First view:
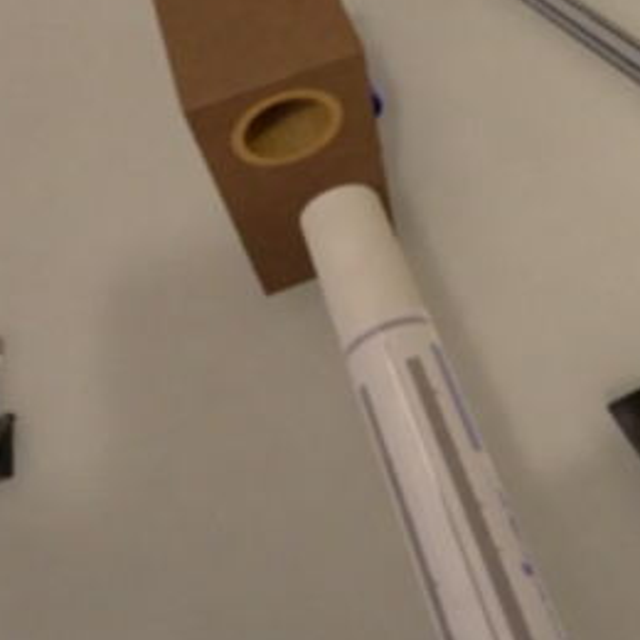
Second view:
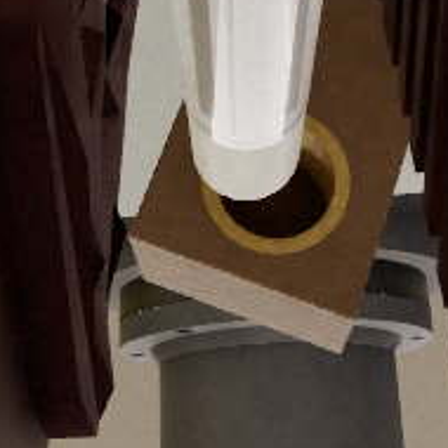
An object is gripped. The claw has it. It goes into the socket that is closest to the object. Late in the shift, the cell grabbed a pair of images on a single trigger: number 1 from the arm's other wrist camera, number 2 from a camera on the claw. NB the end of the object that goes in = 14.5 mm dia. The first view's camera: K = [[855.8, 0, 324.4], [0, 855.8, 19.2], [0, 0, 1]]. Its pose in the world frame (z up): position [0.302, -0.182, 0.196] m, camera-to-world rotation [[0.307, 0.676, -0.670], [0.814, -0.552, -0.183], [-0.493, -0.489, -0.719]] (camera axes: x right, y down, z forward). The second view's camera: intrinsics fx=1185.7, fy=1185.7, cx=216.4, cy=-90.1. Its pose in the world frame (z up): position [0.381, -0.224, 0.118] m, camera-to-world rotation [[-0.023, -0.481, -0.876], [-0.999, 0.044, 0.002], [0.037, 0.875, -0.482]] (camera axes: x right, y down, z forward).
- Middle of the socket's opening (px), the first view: (287, 128)
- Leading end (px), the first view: (338, 208)
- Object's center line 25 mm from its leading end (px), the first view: (387, 337)
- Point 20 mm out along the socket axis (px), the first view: (318, 211)
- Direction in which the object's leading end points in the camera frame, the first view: [-0.30, -0.67, 0.68]
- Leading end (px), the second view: (246, 148)
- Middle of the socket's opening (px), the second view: (275, 178)
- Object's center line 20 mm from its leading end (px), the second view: (246, 100)
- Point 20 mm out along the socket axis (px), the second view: (278, 138)
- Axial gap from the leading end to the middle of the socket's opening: 22.9 mm
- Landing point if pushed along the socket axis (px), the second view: (246, 194)
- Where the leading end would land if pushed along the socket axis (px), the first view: (301, 111)
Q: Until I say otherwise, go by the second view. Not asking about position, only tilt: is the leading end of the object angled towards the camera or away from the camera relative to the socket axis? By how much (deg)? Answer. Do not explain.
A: 1 deg away
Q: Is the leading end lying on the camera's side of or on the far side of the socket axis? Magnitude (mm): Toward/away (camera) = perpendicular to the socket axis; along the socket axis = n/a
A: 2.7 mm to the camera's side
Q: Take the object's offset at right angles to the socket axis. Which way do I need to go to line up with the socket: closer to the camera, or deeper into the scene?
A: Deeper into the scene.
